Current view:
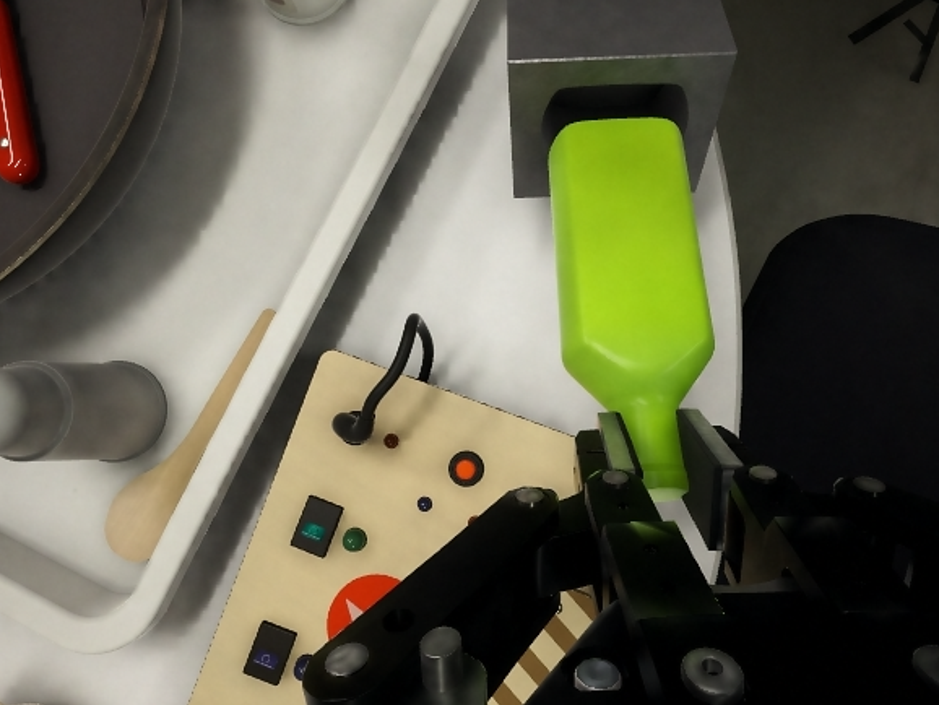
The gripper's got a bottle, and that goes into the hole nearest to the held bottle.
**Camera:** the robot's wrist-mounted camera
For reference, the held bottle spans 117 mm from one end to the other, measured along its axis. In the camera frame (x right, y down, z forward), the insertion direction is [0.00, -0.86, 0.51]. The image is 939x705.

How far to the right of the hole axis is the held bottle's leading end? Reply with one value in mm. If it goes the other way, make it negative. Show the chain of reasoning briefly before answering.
Leading end at (613, 150), hole at (613, 129)
Gap along the axis ≈ 4.1 mm
Pushed straight in, it lands at (612, 142)
Its miss has a component of 2.7 px left
Scale that way ≈ 3.02 px/mm
Offset = 2.7 / 3.02 = 0.9 mm
Answer: -0.9
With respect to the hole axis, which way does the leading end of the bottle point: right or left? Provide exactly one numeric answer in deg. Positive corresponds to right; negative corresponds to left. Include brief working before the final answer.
Leading end at (613, 150)
50 mm back along its center line: (628, 277)
If it were straight, that would be at (629, 263)
The difference has a component of 2.8 px left
At about 3.38 px/mm, that's 2.8 / 3.38 = 0.8 mm
Its rear end leans asin(0.8 / 50) = 1° that way, so its leading end points right
Answer: +1
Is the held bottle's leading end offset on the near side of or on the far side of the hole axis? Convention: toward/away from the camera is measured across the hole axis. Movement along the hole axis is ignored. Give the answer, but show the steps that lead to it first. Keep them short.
Leading end at (613, 150), hole at (613, 129)
Gap along the axis ≈ 4.1 mm
Pushed straight in, it lands at (612, 142)
Its miss has a component of 13.0 px to the far side
Scale that way ≈ 2.43 px/mm
Offset = 13.0 / 2.43 = 5.3 mm
Answer: Far side
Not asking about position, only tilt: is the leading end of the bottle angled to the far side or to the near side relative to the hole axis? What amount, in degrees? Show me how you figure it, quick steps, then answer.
Leading end at (613, 150)
50 mm back along its center line: (628, 277)
If it were straight, that would be at (629, 263)
The difference has a component of 15.0 px to the far side
At about 2.1 px/mm, that's 15.0 / 2.1 = 7.1 mm
Its rear end leans asin(7.1 / 50) = 8° that way, so its leading end points to the near side
Answer: 8 deg to the near side
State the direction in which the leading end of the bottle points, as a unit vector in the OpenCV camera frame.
[-0.02, -0.92, 0.38]
